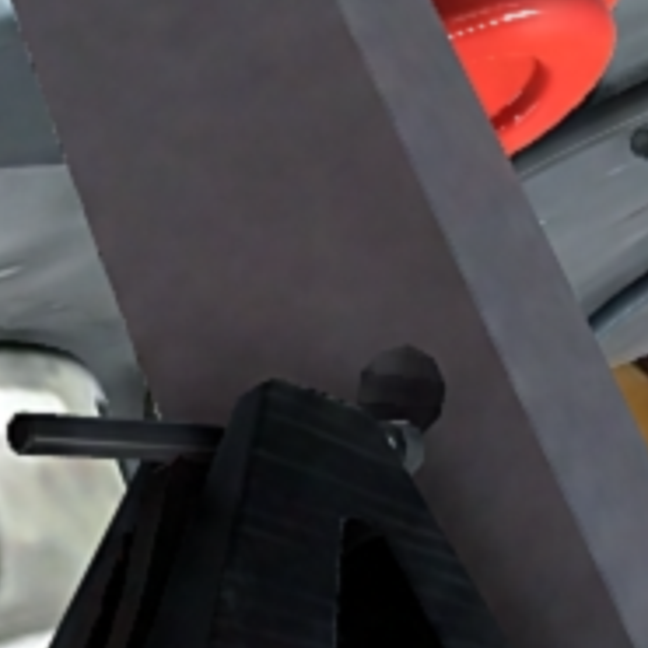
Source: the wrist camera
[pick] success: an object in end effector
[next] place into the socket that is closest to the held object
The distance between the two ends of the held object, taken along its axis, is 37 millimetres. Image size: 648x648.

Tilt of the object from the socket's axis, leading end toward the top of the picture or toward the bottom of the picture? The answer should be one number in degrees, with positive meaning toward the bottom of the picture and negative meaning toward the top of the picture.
-1
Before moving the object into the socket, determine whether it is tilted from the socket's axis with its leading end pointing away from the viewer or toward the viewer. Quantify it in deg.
toward, 12°
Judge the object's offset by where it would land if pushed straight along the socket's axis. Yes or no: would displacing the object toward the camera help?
No
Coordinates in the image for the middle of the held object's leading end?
(405, 449)
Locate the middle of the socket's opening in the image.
(400, 393)
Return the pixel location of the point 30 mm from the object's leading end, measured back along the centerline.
(105, 438)
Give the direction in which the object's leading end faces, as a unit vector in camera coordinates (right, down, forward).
[0.62, 0.22, 0.75]
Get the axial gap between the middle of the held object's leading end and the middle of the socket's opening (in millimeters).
2.4 mm
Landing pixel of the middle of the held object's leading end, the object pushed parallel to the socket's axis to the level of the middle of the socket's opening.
(418, 449)
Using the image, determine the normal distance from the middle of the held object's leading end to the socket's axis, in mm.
4.6 mm
